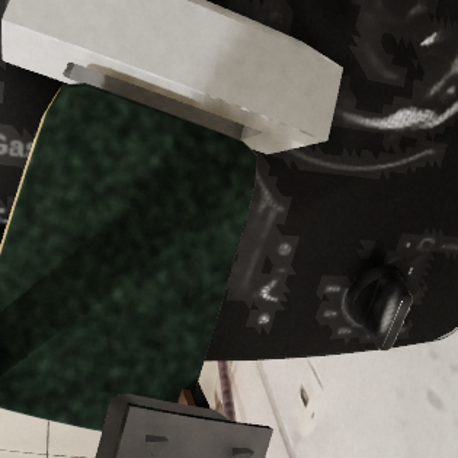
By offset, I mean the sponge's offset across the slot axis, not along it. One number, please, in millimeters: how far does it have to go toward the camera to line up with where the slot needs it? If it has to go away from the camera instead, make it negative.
-14.2 mm
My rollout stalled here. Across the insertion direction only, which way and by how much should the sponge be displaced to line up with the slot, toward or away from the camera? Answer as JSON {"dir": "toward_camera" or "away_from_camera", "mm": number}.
{"dir": "away_from_camera", "mm": 14.2}
